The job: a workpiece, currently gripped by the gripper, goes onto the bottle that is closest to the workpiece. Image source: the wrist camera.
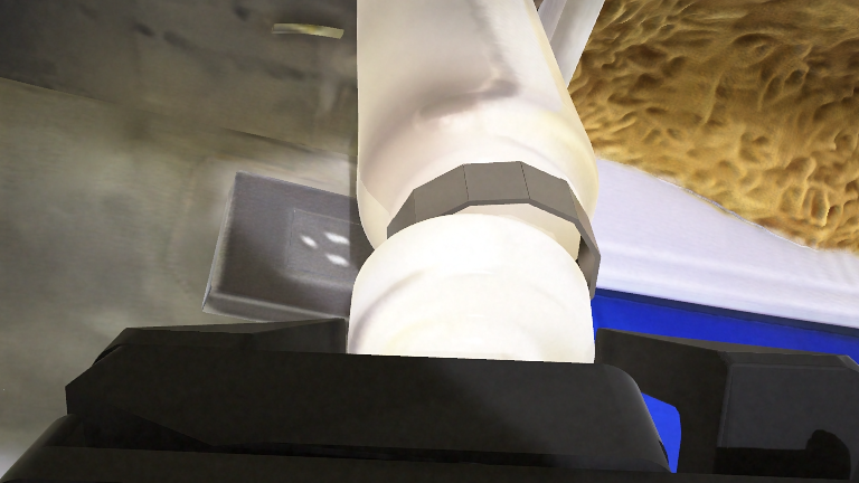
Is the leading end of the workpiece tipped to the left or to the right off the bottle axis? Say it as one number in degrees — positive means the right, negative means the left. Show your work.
Leading end at (470, 307)
10 mm back along its center line: (470, 341)
If it were straight, that would be at (475, 340)
The difference has a component of 4.7 px to the left
At about 4.61 px/mm, that's 4.7 / 4.61 = 1.0 mm
Its back end leans asin(1.0 / 10) = 6° that way, so its leading end points to the right
Answer: 6
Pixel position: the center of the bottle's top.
(493, 282)
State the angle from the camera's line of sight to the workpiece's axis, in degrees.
46
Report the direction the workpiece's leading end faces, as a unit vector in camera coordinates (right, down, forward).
[0.04, -0.67, 0.75]
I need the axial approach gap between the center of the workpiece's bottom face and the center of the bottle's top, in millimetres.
7.5
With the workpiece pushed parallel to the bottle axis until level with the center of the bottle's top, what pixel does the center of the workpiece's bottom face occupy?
(467, 284)
